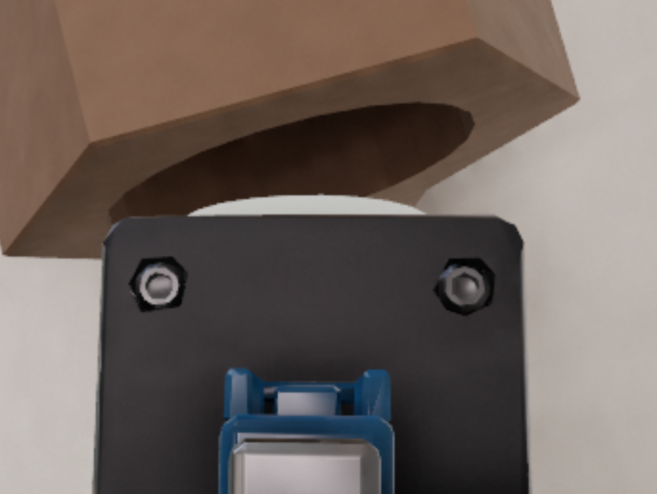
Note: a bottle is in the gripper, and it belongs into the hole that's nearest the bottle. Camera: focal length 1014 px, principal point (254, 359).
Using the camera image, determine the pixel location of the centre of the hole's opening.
(289, 181)

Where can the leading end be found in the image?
(304, 225)

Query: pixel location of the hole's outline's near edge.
(274, 126)

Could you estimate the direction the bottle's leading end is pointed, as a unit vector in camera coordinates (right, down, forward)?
[0.00, -1.00, 0.08]

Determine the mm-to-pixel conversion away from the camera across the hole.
1.4

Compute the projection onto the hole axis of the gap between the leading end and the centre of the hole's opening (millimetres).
6

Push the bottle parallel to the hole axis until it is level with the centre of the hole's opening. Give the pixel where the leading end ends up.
(296, 193)

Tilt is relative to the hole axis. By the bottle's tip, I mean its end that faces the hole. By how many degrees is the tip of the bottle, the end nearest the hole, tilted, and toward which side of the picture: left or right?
14° to the right

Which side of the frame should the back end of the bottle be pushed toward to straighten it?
Right

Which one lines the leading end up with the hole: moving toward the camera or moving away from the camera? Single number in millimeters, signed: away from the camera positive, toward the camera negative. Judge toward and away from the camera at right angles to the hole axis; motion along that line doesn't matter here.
-11
